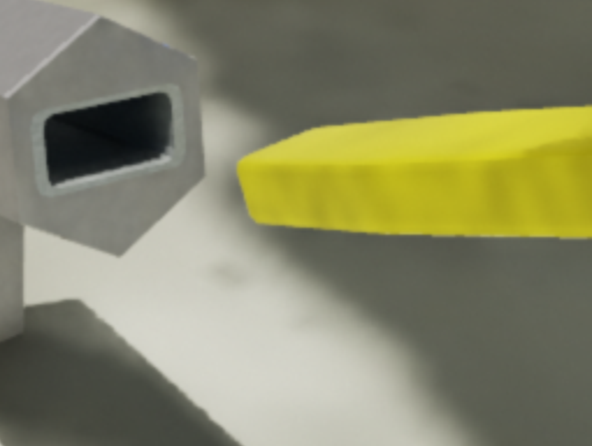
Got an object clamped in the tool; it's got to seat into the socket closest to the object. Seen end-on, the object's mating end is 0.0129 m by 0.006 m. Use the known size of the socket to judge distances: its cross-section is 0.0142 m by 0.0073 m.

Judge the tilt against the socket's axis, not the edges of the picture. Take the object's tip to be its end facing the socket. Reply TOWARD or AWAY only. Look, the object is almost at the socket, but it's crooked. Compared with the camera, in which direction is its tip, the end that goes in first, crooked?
AWAY

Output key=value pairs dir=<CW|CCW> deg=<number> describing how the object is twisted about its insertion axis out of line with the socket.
dir=CCW deg=7

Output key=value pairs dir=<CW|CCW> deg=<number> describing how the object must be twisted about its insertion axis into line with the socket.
dir=CW deg=7

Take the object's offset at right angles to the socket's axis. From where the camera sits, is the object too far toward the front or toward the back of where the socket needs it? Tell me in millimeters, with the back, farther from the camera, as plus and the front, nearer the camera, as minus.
+5.0 mm

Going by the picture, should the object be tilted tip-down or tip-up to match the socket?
tip-up

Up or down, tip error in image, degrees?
Down 11°

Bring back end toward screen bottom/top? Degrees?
Toward screen bottom, 11°

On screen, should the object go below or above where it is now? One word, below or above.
below

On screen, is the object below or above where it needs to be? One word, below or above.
above
